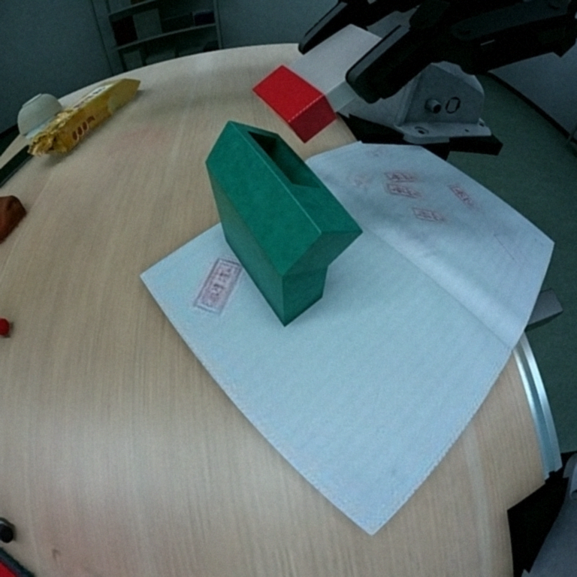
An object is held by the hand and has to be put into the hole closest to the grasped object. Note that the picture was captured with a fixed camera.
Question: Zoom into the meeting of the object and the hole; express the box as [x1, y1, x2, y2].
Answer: [160, 0, 490, 330]
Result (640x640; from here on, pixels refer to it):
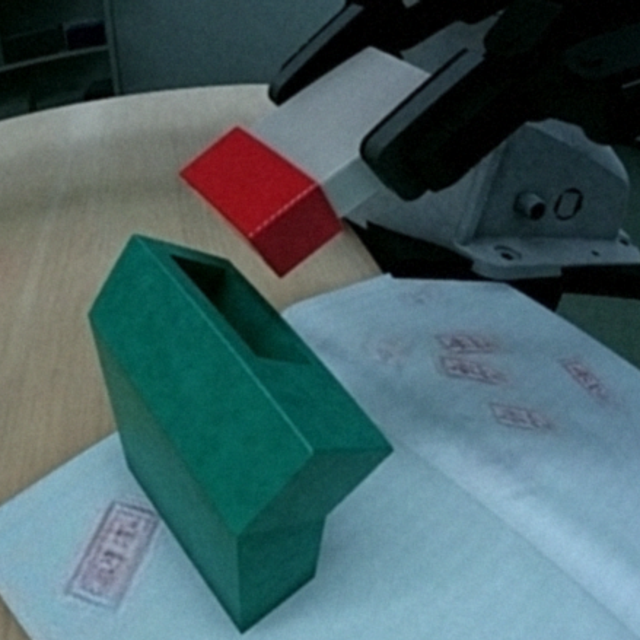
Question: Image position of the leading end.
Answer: [227, 223]
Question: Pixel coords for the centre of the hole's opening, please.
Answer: [240, 307]
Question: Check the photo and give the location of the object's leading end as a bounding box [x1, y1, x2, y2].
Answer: [176, 172, 281, 280]
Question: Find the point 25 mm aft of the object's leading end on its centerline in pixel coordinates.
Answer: [303, 163]
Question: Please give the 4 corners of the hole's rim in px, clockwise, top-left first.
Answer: [167, 253], [226, 269], [313, 366], [257, 357]
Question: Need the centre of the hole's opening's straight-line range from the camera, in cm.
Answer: 14.7 cm
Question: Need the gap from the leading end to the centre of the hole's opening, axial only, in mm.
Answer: 14.8
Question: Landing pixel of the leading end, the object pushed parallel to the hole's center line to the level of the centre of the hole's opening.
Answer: [196, 268]
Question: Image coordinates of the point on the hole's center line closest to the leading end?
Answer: [273, 261]
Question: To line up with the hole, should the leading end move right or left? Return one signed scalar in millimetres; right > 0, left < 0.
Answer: 15.0
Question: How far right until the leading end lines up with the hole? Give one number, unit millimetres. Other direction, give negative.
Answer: 15.0
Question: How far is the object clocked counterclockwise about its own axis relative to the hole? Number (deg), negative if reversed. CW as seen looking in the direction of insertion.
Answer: -5
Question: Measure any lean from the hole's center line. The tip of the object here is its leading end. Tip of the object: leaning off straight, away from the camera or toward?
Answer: Toward
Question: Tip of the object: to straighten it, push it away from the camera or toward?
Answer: Away
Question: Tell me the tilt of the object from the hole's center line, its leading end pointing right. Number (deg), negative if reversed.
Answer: -14
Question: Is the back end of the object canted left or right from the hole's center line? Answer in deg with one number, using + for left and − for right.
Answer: -14
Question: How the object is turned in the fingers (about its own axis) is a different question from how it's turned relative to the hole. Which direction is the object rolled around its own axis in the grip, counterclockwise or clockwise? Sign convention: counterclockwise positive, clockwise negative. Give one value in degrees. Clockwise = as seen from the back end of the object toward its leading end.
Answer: 0
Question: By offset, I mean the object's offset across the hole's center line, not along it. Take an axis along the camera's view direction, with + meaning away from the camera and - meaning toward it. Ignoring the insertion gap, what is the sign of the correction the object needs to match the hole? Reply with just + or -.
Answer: -
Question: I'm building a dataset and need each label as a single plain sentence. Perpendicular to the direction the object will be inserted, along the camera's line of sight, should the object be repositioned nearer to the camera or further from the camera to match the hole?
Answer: It should be repositioned nearer to the camera.
